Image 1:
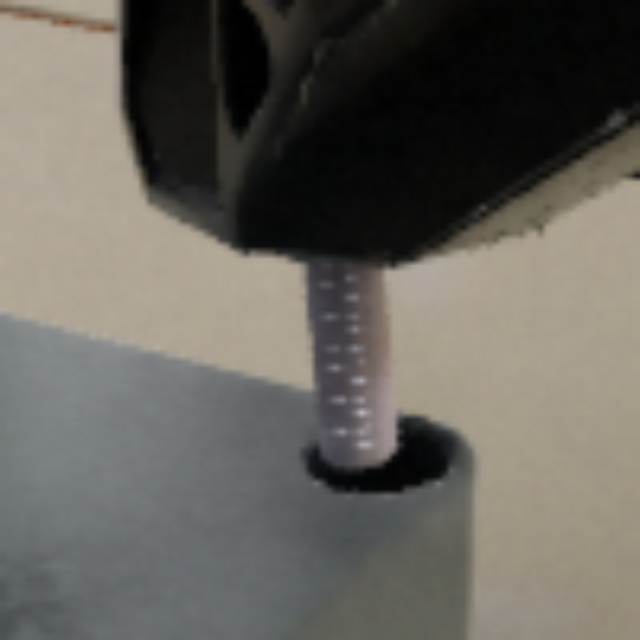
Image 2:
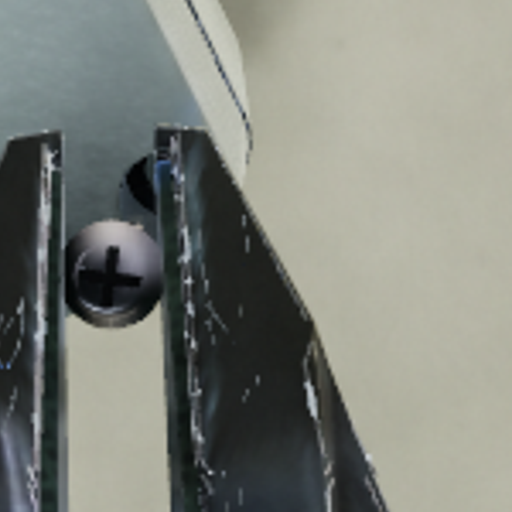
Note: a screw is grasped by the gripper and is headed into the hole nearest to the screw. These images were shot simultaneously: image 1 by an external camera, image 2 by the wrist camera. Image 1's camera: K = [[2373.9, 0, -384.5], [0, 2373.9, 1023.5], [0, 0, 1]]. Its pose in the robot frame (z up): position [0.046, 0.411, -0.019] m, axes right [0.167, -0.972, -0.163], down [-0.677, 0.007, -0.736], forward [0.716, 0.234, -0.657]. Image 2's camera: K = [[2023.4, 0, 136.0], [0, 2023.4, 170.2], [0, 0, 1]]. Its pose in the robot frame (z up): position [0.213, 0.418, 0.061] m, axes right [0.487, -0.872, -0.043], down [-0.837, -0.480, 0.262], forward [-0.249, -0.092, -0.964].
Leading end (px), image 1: x=360, y=459
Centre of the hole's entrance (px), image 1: x=378, y=454
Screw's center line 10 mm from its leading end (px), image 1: x=345, y=279
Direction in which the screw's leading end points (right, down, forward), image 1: [0.23, 0.85, 0.48]
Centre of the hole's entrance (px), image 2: x=170, y=201
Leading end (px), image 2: x=127, y=248
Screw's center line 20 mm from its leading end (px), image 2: x=113, y=272
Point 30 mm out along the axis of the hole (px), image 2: x=157, y=330
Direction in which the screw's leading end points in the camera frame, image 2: [0.05, -0.04, 1.00]
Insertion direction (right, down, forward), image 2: [0.04, -0.26, 0.96]
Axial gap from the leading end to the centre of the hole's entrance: 2 mm
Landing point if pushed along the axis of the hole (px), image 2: x=129, y=240
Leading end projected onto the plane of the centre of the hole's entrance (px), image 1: x=359, y=494
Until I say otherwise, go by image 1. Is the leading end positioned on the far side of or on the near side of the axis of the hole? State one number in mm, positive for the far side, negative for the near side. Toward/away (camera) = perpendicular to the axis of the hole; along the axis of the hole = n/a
-4
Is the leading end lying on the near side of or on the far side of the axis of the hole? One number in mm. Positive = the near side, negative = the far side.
4
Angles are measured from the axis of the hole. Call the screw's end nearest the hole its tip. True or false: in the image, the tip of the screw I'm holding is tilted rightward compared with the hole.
True
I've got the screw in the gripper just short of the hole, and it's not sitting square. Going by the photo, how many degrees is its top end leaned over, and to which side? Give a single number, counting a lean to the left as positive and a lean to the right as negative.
7°
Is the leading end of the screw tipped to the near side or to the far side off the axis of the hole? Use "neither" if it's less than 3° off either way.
Near side
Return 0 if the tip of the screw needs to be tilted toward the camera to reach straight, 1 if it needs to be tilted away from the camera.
1
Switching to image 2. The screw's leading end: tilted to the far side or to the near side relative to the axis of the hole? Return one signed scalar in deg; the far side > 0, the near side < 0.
13
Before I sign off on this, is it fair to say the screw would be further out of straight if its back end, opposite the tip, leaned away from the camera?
No
